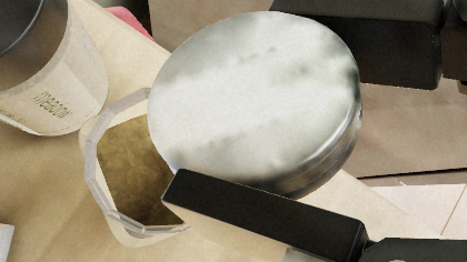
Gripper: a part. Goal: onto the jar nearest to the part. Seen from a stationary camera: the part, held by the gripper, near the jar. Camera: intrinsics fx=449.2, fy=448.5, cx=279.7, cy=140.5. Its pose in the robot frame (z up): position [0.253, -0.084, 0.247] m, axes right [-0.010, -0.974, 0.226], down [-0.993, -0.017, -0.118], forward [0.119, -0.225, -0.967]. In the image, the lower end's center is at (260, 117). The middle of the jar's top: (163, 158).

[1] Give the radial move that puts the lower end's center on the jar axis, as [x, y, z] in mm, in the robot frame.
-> [-7.6, 21.1, 0.0]
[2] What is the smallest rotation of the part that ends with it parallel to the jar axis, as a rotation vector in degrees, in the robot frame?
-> [22, -25, 0]
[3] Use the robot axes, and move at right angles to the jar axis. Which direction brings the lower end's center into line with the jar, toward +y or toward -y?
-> +y
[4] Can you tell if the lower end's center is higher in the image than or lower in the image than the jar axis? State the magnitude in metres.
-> 0.008 m higher
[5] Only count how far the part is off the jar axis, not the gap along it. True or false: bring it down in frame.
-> True
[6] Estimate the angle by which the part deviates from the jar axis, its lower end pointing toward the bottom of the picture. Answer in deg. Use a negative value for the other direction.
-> 24
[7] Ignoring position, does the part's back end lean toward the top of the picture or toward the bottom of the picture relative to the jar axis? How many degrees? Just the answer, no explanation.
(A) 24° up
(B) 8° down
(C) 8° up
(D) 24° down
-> A
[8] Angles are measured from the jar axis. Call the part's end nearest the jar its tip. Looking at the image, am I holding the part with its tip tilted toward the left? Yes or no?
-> No
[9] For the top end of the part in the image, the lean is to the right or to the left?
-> left
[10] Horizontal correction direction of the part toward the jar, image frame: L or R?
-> L
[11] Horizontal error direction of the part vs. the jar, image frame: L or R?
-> R
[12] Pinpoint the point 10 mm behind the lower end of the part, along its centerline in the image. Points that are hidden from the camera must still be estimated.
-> (250, 89)
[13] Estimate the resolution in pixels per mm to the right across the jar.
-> 4.0
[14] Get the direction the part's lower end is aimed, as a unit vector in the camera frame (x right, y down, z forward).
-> [0.16, 0.51, 0.84]
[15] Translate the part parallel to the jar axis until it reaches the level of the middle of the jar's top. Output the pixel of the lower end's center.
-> (245, 131)
